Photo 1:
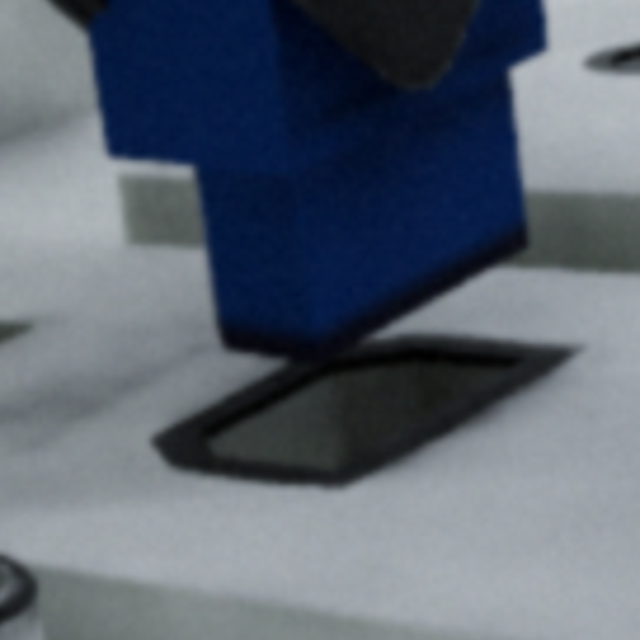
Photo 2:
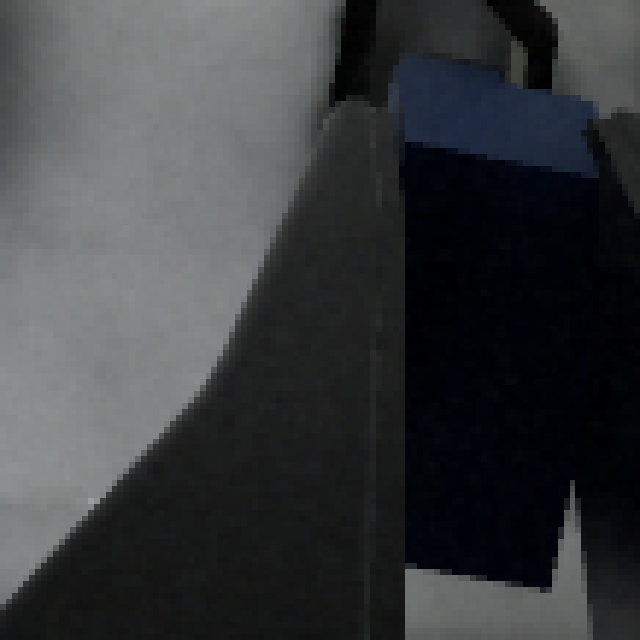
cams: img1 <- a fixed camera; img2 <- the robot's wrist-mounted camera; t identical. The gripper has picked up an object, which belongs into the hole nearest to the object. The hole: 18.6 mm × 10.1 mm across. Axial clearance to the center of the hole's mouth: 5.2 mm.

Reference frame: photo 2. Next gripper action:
Tilt the object's tail end 4° away from the camera, pivoting on its leading end. Twist it 5° counterclockwise, as seen from its tail end. Shift the object 2 mm towards the camera. Then push it straight in.
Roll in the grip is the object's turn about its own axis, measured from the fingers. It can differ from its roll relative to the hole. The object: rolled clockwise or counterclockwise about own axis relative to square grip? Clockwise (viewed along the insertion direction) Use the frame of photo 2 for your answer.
Clockwise
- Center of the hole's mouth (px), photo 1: (348,402)
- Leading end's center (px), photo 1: (355,293)
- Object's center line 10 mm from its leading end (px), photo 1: (330,104)
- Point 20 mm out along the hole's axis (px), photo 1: (308,13)
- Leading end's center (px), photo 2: (446,202)
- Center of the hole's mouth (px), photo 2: (440,139)
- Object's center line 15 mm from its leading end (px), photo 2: (464,293)
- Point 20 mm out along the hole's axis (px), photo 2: (466,277)
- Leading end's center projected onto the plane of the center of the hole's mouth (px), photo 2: (440,168)
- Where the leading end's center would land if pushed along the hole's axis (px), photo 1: (365,391)
